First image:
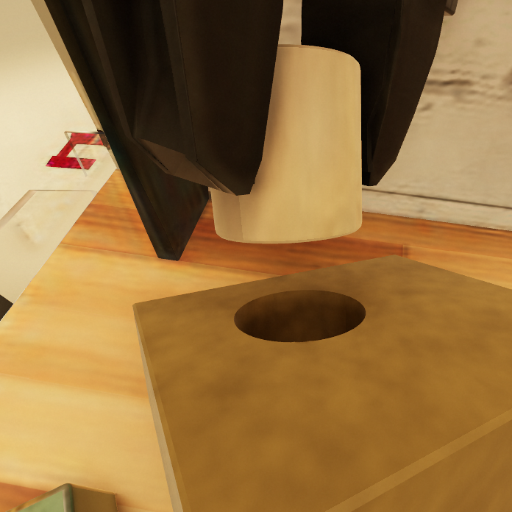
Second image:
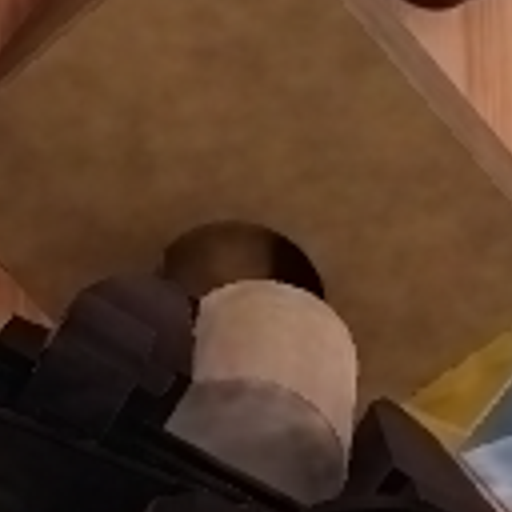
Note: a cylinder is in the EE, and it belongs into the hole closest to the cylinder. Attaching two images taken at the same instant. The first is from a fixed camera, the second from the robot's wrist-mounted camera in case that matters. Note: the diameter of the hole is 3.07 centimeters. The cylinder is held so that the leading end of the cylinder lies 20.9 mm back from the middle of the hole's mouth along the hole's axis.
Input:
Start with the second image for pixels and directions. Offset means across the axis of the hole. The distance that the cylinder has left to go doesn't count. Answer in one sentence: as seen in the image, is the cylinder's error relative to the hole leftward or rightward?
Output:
Its error is rightward.
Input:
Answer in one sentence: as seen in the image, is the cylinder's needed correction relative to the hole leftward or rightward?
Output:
Its needed correction is leftward.
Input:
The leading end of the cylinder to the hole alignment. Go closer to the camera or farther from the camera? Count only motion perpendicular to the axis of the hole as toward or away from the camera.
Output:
Farther
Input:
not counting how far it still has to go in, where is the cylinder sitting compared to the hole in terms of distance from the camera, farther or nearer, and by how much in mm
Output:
nearer, 2 mm
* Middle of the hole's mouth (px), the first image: (300, 311)
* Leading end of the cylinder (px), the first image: (290, 229)
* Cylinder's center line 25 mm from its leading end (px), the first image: (281, 96)
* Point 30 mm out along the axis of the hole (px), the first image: (294, 181)
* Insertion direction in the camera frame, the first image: [0.03, 0.96, 0.27]
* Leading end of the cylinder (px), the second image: (264, 360)
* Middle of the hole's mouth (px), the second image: (236, 302)
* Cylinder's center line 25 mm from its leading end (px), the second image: (243, 447)
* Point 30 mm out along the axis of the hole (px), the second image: (210, 389)
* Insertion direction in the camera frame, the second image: [0.12, -0.20, 0.97]
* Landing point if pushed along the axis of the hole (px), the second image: (277, 301)
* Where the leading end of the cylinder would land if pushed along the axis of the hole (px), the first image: (294, 324)
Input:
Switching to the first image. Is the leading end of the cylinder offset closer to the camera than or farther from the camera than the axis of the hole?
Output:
Closer
